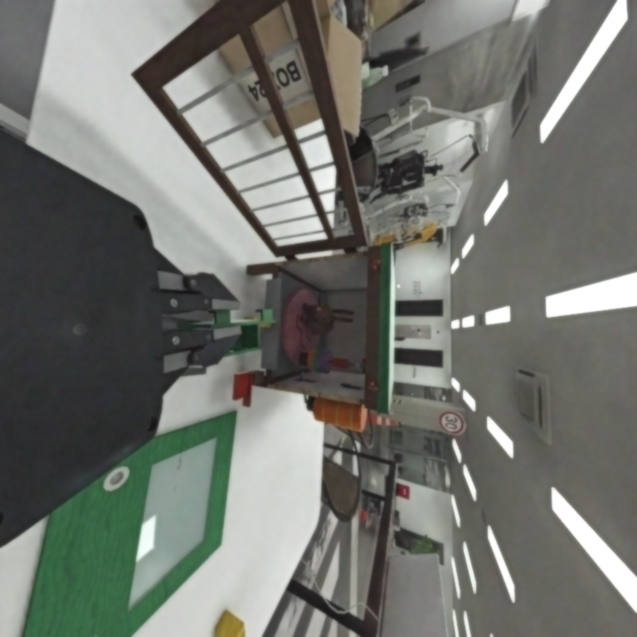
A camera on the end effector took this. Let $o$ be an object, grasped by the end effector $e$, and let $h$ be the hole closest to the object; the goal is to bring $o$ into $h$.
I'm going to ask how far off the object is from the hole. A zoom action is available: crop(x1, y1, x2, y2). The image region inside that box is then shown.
crop(60, 200, 340, 480)
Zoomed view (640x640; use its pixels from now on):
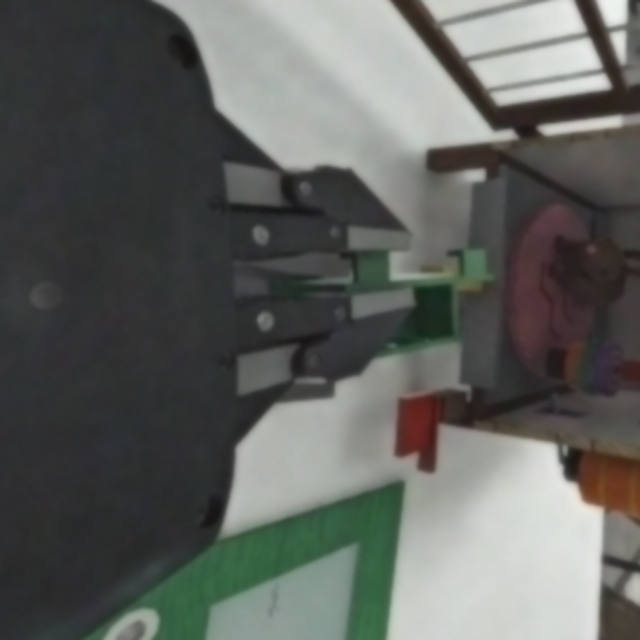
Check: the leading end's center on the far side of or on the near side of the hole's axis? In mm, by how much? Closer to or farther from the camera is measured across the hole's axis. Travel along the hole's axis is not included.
far side, 30 mm
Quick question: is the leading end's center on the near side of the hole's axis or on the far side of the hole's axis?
far side
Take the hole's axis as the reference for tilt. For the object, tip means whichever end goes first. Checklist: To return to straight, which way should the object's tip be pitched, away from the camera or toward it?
The tip should be pitched 10° toward the camera.
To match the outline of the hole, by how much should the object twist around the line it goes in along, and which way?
Clockwise, 11°.
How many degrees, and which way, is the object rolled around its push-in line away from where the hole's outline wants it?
11° counterclockwise.
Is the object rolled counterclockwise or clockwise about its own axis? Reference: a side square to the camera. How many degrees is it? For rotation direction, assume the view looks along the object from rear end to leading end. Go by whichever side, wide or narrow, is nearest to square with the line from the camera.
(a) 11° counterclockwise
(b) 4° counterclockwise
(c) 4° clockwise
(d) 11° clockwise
a
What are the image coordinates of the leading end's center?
(352, 313)
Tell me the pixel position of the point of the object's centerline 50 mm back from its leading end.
(427, 318)
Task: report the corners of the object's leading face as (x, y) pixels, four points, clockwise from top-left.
(267, 283), (414, 274), (417, 337), (271, 364)
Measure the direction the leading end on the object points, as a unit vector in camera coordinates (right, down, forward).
[-0.83, 0.01, 0.55]
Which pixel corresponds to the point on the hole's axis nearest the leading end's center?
(283, 313)
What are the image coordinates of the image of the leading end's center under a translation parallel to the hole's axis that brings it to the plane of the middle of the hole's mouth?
(308, 310)
